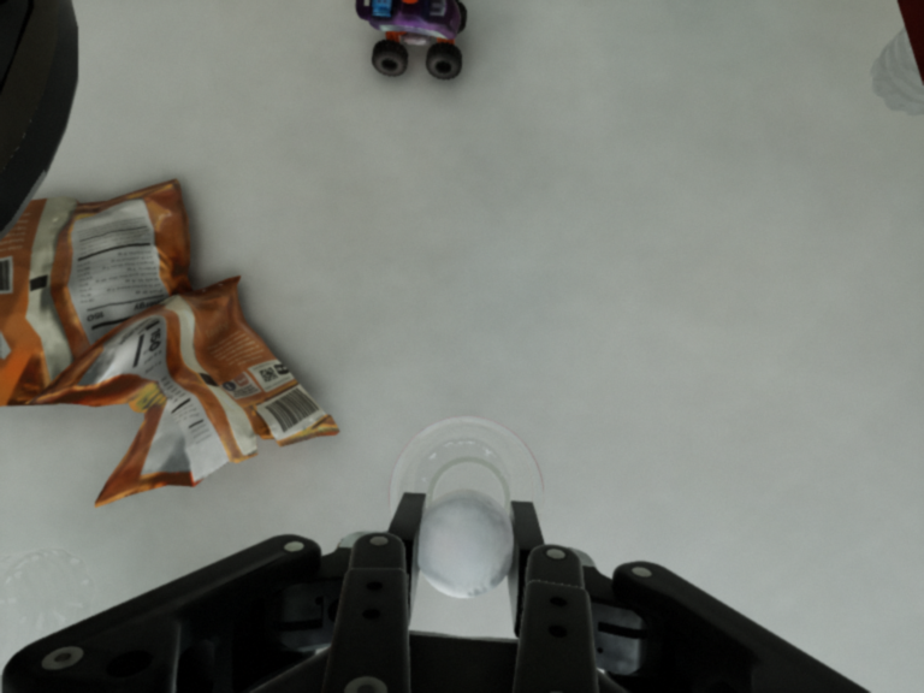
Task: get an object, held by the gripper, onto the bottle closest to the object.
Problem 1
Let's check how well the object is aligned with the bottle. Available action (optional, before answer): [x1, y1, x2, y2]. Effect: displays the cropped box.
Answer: [360, 390, 610, 640]
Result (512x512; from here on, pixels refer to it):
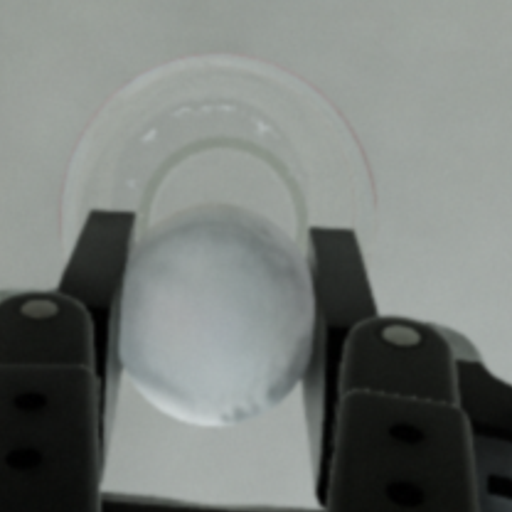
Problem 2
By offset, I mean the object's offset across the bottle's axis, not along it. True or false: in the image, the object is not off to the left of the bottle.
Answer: False
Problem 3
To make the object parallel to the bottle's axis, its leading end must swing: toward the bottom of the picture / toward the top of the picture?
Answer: Down
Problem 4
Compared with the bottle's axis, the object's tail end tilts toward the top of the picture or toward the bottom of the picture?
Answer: Down
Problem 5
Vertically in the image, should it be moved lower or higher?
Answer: Higher
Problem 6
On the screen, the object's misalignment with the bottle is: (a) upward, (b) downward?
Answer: (b) downward
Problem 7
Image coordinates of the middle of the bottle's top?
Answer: [222, 225]
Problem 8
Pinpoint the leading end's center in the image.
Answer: [215, 299]
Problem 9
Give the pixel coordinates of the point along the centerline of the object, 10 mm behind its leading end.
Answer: [214, 324]
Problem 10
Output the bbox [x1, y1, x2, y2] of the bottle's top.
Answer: [149, 150, 296, 303]
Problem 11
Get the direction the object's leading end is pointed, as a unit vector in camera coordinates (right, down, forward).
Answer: [0.03, 0.01, 1.00]
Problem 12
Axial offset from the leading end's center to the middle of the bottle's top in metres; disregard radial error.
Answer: Hard to tell when looking along the axis: probably 0.000 to 0.016 m. A side view would settle it.
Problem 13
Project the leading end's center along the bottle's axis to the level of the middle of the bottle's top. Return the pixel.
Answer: [216, 294]
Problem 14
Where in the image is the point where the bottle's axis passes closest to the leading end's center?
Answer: [222, 228]
